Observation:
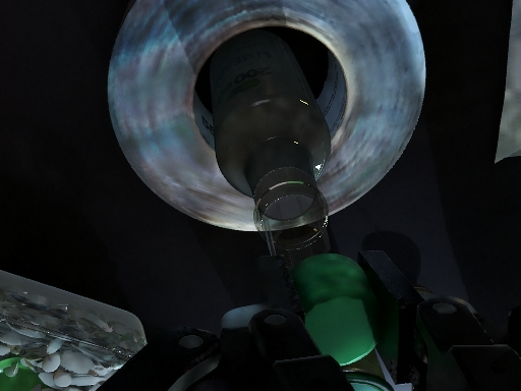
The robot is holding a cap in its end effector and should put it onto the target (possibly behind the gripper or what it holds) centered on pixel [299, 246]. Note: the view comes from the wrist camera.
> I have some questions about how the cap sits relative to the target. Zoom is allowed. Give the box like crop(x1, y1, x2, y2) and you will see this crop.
crop(240, 140, 440, 340)
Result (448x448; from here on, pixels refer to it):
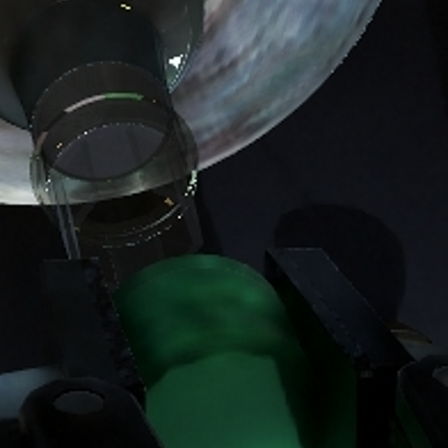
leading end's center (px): (188, 335)
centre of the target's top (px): (133, 239)
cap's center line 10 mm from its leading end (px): (204, 384)
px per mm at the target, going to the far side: 5.6
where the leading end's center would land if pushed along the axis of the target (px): (160, 240)

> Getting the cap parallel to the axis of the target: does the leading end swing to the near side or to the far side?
near side

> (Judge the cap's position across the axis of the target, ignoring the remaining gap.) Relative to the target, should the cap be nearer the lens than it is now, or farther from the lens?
Nearer

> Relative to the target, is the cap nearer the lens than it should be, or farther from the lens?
Farther

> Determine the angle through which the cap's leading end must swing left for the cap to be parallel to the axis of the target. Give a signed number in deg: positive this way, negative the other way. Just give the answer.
-2

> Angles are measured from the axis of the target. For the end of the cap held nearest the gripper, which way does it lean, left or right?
right
